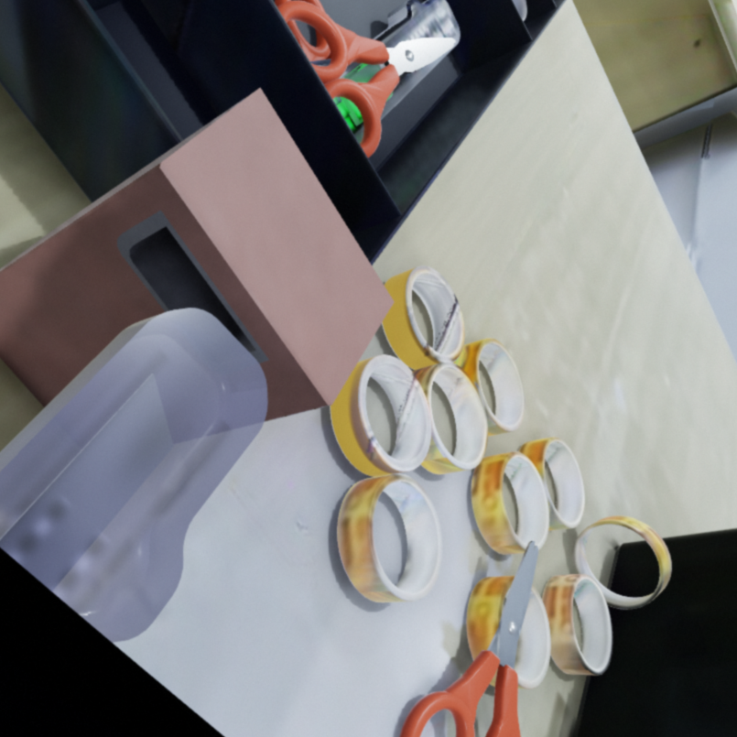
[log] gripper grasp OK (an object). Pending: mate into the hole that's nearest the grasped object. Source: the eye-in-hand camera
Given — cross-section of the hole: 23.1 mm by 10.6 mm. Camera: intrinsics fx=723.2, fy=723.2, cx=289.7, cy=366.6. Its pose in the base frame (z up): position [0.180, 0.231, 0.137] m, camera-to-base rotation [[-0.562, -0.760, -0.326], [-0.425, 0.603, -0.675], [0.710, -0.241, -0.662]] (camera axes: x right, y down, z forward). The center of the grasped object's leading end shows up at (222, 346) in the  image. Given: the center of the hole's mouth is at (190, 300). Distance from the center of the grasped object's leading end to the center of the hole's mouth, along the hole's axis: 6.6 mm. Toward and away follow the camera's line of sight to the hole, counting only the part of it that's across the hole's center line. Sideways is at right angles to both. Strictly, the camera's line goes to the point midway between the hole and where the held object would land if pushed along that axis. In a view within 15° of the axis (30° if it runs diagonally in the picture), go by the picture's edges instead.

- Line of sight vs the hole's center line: 48 degrees
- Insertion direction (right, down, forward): [0.42, -0.60, 0.67]
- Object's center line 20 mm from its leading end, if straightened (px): (145, 439)
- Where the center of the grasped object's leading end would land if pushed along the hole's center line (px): (244, 321)

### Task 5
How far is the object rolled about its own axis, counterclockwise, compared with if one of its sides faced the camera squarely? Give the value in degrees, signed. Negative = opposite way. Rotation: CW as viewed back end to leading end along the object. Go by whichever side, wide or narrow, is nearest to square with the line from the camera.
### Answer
-19

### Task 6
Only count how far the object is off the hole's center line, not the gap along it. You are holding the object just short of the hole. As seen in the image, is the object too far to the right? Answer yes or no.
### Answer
Yes

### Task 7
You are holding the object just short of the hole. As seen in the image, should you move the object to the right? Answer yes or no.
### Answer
No

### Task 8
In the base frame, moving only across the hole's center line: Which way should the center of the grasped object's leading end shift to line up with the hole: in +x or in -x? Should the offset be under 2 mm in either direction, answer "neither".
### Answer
+x

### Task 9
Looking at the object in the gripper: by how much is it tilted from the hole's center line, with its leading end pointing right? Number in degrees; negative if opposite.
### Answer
0

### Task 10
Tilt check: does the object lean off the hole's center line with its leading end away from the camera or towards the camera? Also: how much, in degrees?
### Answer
13 degrees towards
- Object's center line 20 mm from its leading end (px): (134, 448)
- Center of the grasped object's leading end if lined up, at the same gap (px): (167, 324)

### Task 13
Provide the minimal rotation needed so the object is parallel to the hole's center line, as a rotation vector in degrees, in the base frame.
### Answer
[12, 0, -3]

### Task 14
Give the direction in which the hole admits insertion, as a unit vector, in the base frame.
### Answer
[0.00, -1.00, 0.00]
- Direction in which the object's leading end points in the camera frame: [0.53, -0.68, 0.50]
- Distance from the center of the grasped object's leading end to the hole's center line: 9.4 mm
